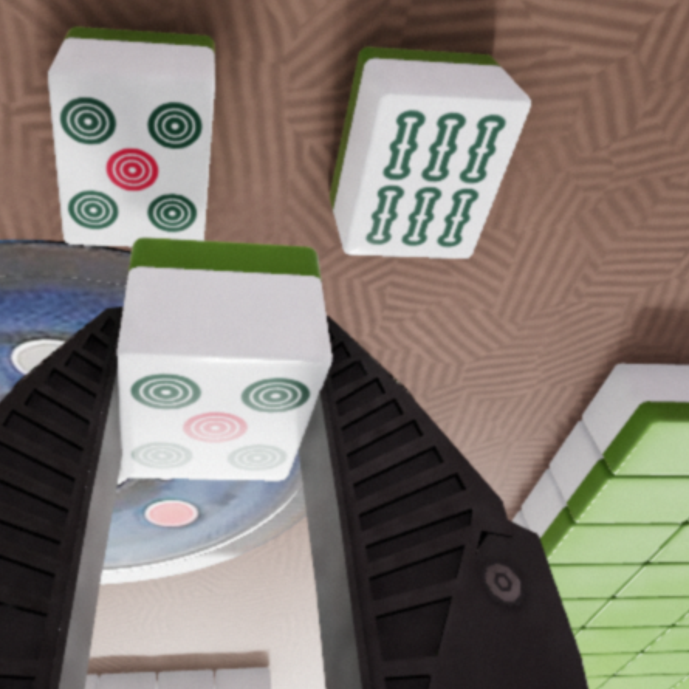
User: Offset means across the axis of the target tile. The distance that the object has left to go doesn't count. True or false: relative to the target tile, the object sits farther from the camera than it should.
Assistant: True
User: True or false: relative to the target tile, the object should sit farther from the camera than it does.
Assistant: False
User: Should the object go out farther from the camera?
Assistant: No
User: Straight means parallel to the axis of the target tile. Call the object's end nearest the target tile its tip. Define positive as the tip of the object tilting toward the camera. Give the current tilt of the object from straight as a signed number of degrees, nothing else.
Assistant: 7
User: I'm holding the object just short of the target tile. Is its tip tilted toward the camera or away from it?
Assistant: Toward the camera.
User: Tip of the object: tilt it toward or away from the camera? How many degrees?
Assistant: Away, 7°
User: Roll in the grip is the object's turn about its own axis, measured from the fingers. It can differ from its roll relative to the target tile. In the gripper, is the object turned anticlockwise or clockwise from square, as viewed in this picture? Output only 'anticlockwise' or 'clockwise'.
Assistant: clockwise
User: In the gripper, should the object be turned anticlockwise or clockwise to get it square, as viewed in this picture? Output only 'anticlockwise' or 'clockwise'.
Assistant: anticlockwise
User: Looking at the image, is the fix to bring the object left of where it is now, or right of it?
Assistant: The fix is to bring it left.
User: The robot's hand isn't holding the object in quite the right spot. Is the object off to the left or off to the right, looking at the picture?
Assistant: It's off to the right.
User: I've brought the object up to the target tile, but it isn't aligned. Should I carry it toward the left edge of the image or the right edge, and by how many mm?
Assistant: The left edge, 21.1 mm
